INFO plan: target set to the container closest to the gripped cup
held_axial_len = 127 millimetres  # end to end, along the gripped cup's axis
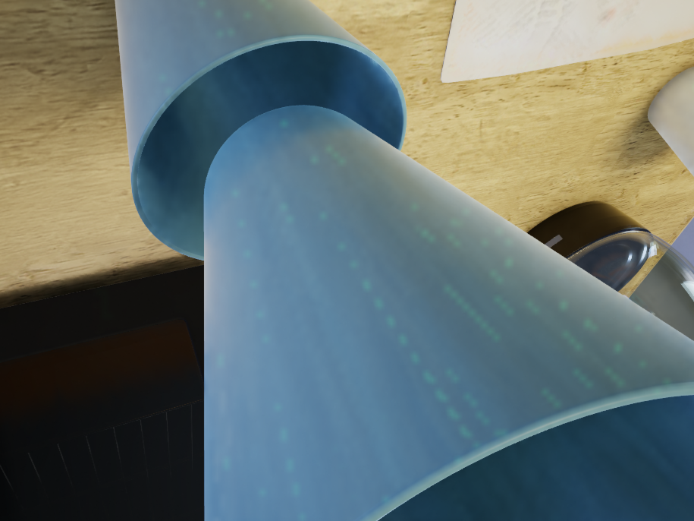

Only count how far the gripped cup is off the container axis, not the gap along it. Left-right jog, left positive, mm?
1 mm

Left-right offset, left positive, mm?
-1 mm

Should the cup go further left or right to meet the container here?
left

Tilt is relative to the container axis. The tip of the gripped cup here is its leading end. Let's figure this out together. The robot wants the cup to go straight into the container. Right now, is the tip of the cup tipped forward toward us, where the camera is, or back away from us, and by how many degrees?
Back away from us, 17 degrees.

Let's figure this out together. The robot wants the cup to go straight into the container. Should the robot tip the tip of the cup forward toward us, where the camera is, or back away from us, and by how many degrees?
Forward toward us, 17 degrees.

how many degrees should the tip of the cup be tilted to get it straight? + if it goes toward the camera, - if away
+17°
